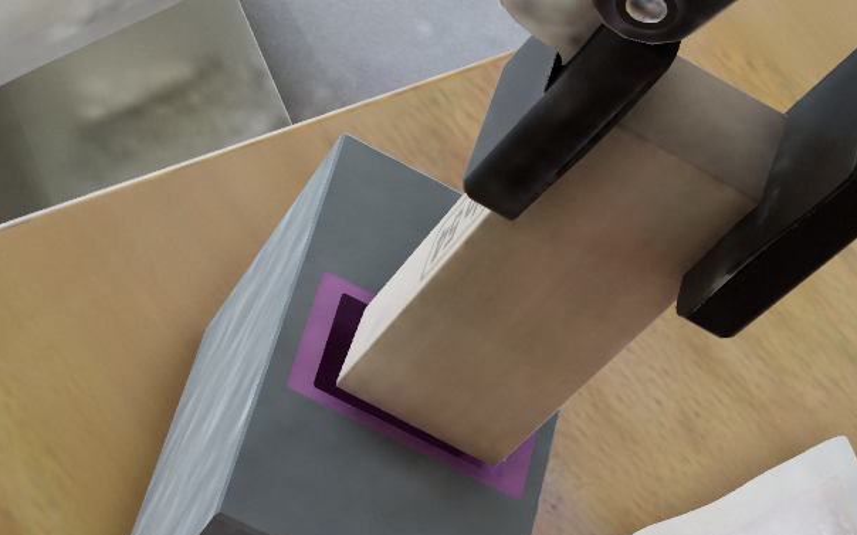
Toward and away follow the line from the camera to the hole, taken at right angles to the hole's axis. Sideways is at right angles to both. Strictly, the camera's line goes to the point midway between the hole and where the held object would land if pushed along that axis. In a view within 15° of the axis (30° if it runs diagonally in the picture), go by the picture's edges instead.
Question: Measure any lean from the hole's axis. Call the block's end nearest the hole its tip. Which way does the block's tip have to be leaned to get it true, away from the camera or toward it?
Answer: Toward
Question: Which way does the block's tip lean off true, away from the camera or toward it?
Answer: Away
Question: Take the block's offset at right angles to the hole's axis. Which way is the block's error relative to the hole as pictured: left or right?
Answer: Right
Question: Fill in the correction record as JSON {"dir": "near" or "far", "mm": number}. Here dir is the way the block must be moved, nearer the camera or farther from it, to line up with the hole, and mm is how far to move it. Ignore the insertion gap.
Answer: {"dir": "far", "mm": 2}
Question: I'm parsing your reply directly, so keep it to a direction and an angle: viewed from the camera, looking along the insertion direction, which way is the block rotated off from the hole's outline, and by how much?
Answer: clockwise 2°
